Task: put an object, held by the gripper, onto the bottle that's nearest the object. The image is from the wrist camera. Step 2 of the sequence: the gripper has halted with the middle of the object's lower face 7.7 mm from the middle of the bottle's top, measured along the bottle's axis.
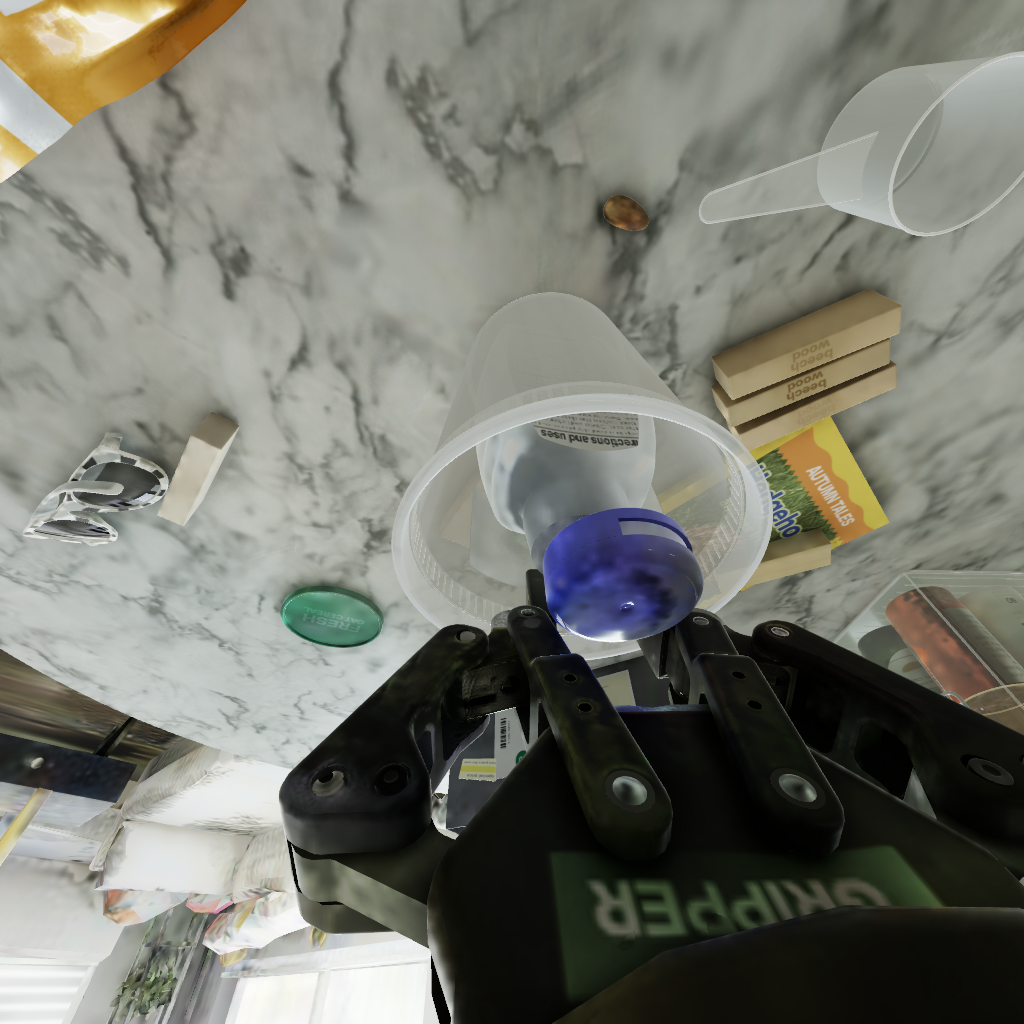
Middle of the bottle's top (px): [582, 552]
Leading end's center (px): [614, 560]
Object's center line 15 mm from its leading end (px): [626, 605]
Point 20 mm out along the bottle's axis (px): [592, 607]
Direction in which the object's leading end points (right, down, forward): [-0.03, -0.68, 0.73]
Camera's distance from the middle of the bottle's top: 13.4 cm
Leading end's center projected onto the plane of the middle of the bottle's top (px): [609, 540]
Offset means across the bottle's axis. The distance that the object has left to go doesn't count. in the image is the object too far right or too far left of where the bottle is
too far right
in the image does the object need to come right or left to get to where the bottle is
left
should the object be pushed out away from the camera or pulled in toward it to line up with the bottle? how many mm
pushed out away from the camera, 2.8 mm
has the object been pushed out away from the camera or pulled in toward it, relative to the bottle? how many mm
pulled in toward the camera, 2.8 mm
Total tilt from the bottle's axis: 1.0°
